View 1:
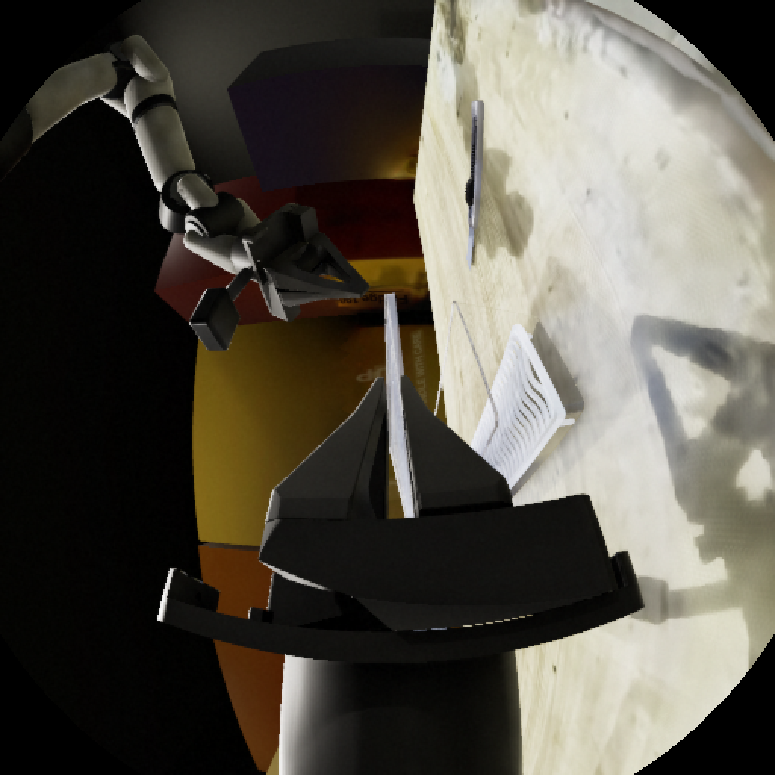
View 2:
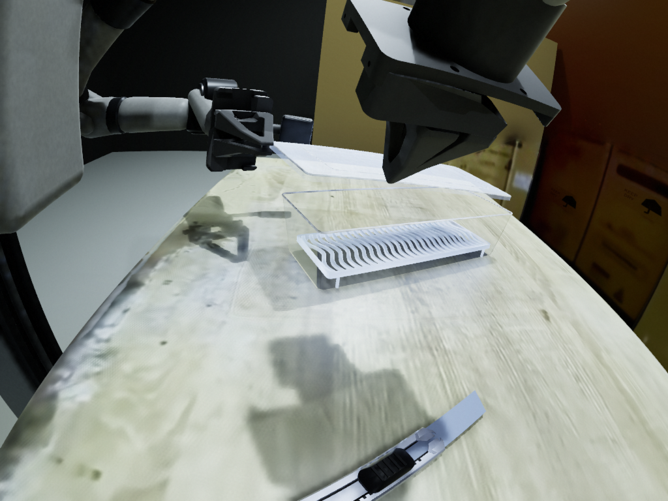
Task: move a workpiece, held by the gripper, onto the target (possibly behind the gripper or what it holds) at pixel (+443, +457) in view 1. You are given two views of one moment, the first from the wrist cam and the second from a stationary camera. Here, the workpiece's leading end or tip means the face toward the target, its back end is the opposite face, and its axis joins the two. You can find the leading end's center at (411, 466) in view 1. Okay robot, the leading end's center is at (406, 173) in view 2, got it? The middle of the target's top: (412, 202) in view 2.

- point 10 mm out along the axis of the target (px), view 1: (433, 458)
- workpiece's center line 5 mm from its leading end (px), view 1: (406, 467)
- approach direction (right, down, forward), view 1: [1.00, -0.07, 0.03]
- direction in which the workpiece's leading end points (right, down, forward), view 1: [0.99, -0.09, -0.08]
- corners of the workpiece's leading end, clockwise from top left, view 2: (268, 146), (454, 170), (511, 200), (306, 181)
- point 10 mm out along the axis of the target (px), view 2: (414, 193)
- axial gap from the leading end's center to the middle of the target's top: 0.0315 m
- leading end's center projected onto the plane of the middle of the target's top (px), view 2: (401, 199)
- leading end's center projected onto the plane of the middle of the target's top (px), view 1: (447, 463)

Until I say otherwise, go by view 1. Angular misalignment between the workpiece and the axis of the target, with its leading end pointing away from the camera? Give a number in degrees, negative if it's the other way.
-6

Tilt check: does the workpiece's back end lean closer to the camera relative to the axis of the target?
no

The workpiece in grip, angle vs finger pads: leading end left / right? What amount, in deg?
Unclear from this view: probably between 82 deg right and 131 deg right. A closer look or another angle would help.

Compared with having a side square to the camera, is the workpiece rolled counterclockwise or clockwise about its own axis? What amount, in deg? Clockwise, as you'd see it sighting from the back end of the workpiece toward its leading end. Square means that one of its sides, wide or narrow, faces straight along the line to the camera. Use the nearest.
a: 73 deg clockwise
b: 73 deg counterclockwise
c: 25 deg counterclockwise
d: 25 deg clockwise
c

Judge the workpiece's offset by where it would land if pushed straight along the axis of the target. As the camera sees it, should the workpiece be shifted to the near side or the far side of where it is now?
the far side

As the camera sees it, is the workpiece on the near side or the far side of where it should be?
the near side

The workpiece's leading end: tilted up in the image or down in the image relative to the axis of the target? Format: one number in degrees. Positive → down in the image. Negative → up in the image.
1
